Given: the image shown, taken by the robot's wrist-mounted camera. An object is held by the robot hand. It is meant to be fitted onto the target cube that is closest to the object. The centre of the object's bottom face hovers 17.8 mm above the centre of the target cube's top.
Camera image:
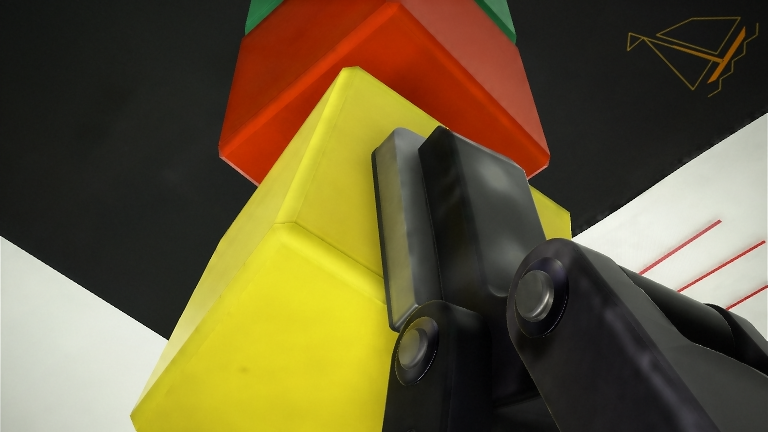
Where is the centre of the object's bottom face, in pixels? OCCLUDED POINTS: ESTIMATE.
(389, 226)

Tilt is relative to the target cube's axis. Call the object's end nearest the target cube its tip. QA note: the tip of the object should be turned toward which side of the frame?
Left

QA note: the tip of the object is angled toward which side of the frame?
Right

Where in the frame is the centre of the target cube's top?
(386, 161)

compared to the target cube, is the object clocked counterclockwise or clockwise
counterclockwise

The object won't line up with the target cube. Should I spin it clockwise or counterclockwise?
Spin it 14.1° clockwise.

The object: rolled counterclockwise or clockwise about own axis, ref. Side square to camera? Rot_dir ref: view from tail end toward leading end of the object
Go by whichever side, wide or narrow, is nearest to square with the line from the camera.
Clockwise

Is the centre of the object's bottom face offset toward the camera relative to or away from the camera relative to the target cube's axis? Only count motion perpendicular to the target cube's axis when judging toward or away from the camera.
Away

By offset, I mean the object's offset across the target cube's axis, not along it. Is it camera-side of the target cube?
No.

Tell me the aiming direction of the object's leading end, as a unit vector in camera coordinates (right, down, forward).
[0.14, -0.56, 0.82]

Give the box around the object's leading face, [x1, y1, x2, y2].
[220, 58, 576, 361]

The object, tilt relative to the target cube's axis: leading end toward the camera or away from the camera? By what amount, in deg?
Away, 5.5 deg
